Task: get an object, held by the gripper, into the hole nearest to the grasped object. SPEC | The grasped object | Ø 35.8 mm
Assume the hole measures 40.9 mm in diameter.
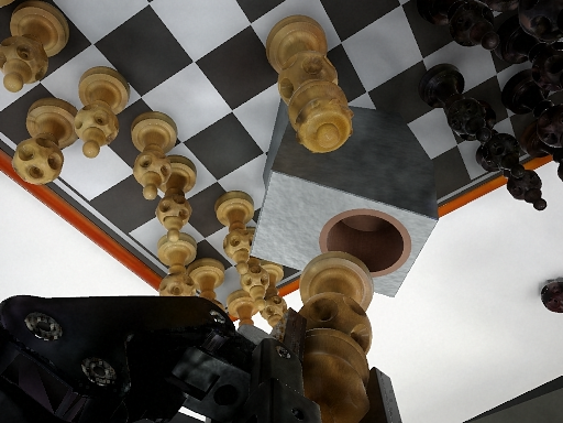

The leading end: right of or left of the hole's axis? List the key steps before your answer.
Leading end at (336, 285), hole at (364, 245)
Gap along the axis ≈ 32.8 mm
Pushed straight in, it lands at (342, 241)
Its miss has a component of 22.4 px left
Scale that way ≈ 1.89 px/mm
Offset = 22.4 / 1.89 = 11.9 mm
=> left
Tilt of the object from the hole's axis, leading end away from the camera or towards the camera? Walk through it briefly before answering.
If it were straight, the object would be seen about 46° from end-on
It's seen about 21° from end-on
Its back end leans 46 - 21 = 25° towards the camera, so its leading end points away from the camera
=> away
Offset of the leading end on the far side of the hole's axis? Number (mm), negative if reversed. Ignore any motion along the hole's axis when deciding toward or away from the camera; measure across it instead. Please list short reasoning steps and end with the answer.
Leading end at (336, 285), hole at (364, 245)
Gap along the axis ≈ 32.8 mm
Pushed straight in, it lands at (342, 241)
Its miss has a component of 1.1 px towards the camera
Scale that way ≈ 1.41 px/mm
Offset = 1.1 / 1.41 = 0.8 mm
=> -0.8
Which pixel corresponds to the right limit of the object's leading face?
(373, 290)
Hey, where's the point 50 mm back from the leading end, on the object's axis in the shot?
(331, 332)
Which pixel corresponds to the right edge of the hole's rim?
(403, 249)
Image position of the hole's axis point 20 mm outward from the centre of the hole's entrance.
(362, 271)
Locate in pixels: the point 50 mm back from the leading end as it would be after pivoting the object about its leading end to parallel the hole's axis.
(324, 374)
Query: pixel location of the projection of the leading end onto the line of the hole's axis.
(360, 289)
